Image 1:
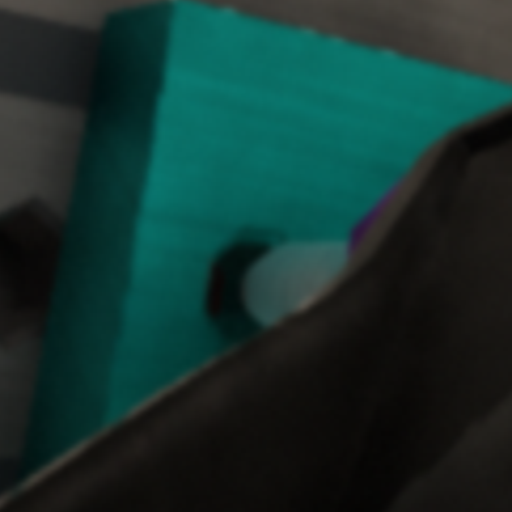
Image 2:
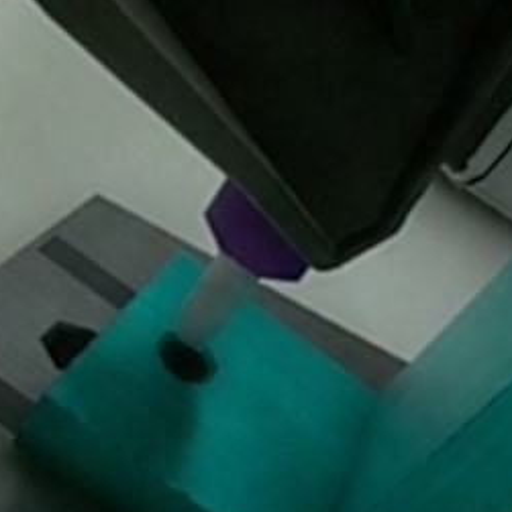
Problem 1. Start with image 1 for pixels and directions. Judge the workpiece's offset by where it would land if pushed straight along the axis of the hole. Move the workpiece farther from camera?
Yes
